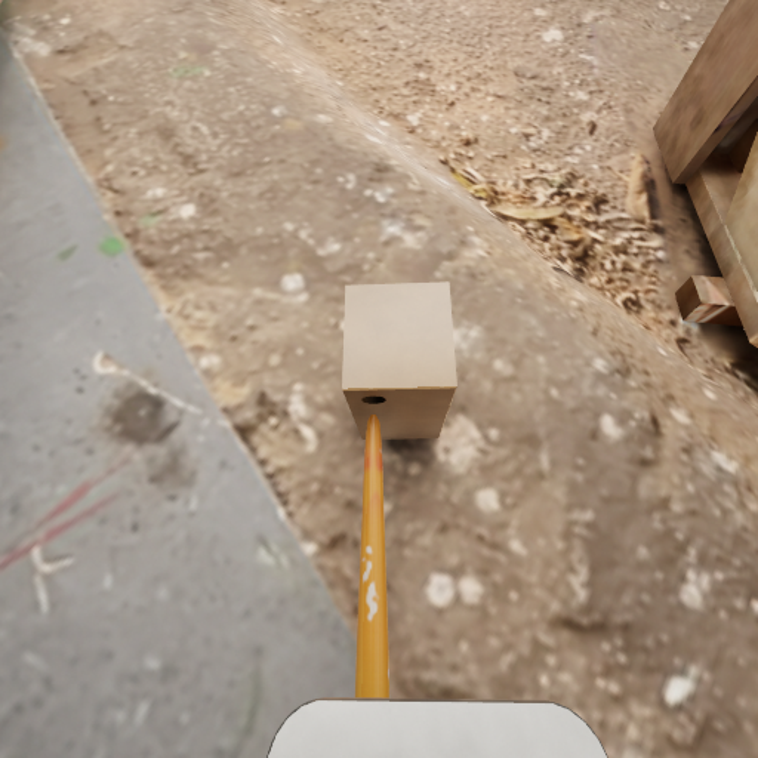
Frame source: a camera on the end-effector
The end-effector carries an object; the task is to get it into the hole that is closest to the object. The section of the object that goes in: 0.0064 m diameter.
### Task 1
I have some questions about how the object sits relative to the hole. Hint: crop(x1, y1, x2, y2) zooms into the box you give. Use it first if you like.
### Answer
crop(290, 380, 440, 530)
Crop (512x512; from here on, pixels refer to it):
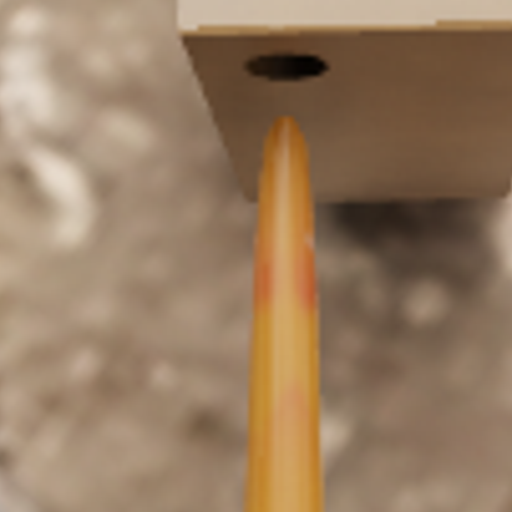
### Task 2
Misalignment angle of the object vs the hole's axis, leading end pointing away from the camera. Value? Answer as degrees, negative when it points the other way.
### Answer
0
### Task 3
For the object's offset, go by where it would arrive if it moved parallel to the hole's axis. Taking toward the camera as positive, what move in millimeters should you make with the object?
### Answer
7.9 mm
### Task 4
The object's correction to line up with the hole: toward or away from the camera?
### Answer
Toward
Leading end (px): (285, 118)
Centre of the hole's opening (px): (286, 67)
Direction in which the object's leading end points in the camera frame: [0.00, -0.93, 0.37]
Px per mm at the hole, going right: 9.7
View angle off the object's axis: 73°
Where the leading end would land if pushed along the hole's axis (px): (285, 90)
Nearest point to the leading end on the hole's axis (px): (286, 96)
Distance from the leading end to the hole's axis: 7.9 mm
